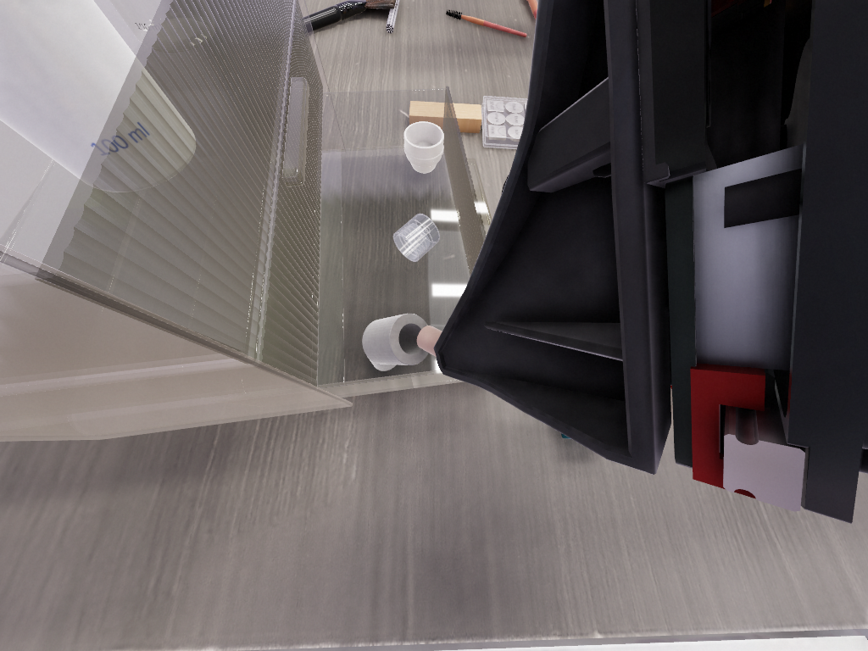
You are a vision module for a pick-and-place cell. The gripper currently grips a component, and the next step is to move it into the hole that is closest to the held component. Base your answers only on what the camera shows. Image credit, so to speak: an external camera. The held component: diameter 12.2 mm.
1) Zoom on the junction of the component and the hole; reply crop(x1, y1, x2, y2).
crop(370, 300, 470, 400)
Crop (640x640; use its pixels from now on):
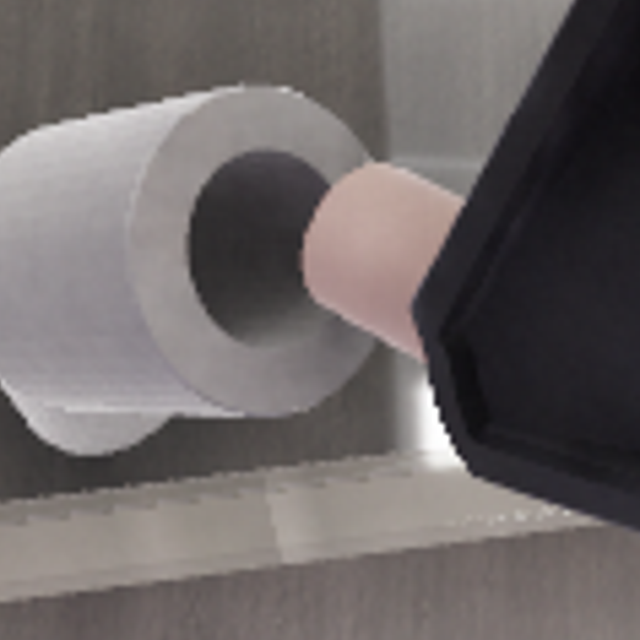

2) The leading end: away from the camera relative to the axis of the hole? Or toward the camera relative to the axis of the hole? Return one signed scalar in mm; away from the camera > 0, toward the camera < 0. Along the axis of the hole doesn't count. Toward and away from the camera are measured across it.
-0.8

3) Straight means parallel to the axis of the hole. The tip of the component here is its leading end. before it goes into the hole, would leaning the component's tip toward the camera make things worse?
yes

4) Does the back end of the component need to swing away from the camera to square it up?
No

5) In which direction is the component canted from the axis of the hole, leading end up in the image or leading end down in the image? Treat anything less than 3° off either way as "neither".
Up

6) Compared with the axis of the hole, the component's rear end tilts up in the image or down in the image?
Down
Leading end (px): [360, 236]
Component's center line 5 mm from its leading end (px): [405, 259]
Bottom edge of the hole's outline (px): [280, 350]
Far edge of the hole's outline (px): [350, 241]
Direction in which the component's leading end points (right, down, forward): [-0.70, -0.33, 0.63]
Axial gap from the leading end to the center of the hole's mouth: 12.9 mm
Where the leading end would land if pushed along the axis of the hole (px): [264, 245]
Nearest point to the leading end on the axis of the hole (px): [368, 240]
